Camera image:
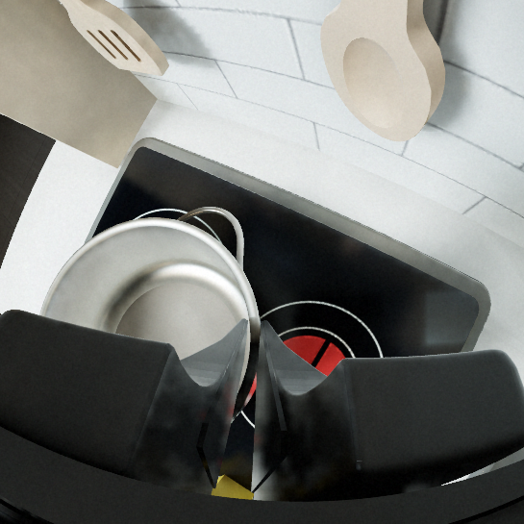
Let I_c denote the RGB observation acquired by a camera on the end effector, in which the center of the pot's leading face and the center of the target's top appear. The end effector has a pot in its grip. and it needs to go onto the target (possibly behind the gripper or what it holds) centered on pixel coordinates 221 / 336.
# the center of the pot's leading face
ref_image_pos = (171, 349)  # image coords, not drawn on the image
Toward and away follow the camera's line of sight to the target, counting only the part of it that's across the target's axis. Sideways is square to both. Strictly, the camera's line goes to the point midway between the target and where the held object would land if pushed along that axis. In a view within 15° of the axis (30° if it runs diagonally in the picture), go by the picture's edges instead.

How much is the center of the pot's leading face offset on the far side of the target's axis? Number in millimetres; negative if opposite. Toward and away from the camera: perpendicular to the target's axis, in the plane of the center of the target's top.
25.1

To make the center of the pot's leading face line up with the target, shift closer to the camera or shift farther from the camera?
Closer

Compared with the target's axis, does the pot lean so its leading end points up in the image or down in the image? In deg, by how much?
Down, 13 deg

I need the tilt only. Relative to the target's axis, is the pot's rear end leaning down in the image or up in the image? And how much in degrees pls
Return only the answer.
Up, 13 deg

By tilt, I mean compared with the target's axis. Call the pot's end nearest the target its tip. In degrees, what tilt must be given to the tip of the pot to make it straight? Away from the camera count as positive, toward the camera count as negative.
-10°

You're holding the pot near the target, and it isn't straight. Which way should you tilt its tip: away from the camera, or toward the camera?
toward
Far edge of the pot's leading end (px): (103, 363)
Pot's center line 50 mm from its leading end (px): (127, 335)
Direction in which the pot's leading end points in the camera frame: [0.29, 0.48, 0.83]
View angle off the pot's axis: 25 deg
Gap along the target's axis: 19.0 mm
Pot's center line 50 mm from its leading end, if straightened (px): (117, 362)
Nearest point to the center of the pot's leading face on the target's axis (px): (208, 340)
